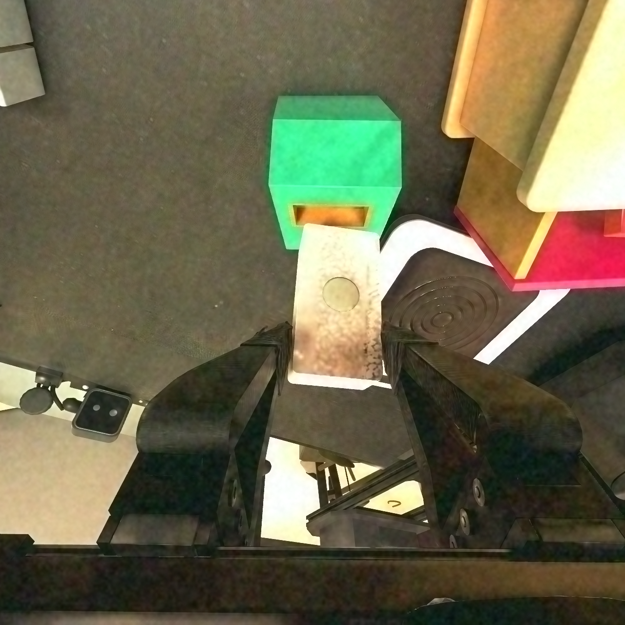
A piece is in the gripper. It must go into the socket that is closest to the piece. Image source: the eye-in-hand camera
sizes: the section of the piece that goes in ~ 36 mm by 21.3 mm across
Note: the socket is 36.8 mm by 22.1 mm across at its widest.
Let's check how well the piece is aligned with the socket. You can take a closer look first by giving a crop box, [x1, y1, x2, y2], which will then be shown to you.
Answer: [170, 170, 490, 490]
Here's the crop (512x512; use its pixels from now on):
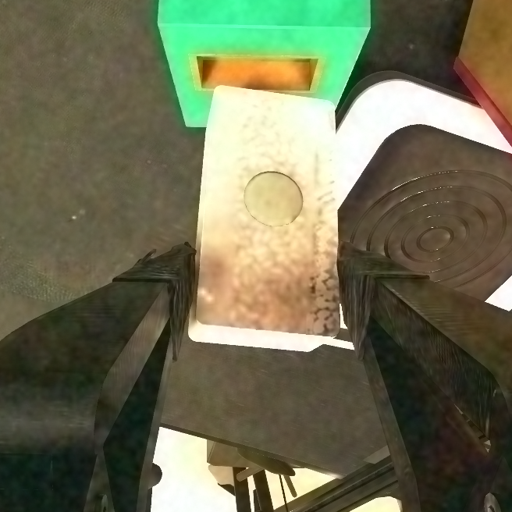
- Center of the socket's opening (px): [256, 74]
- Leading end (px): [267, 113]
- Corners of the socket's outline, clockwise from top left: [196, 56], [318, 58], [309, 90], [201, 88]
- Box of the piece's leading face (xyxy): [207, 83, 334, 138]
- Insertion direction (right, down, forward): [0.04, -0.98, 0.18]
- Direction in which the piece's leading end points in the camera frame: [0.06, -0.92, 0.39]
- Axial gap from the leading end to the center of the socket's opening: 14.4 mm
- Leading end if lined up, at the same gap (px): [254, 116]
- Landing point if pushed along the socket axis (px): [268, 70]
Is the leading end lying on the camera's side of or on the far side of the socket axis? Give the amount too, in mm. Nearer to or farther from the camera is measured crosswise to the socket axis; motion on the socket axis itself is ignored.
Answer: 3.0 mm to the camera's side
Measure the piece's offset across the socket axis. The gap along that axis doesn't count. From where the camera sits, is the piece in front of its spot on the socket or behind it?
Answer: in front
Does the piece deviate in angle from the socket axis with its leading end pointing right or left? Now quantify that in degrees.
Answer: 1 degree right
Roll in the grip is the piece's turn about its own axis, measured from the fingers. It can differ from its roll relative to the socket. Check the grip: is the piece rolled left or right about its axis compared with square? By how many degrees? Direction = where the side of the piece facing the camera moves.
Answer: 9 degrees right
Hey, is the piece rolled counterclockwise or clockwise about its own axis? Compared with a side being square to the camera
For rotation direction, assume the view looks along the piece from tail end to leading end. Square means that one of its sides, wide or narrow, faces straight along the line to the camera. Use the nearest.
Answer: Clockwise
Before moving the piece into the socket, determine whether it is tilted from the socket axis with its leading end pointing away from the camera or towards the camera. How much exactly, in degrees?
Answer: 12 degrees away
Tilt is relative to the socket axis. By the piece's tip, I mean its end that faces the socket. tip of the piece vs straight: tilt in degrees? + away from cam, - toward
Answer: +12°
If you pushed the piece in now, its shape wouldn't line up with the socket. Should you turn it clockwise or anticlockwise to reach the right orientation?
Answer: Turn it anticlockwise.
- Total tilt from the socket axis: 13 degrees
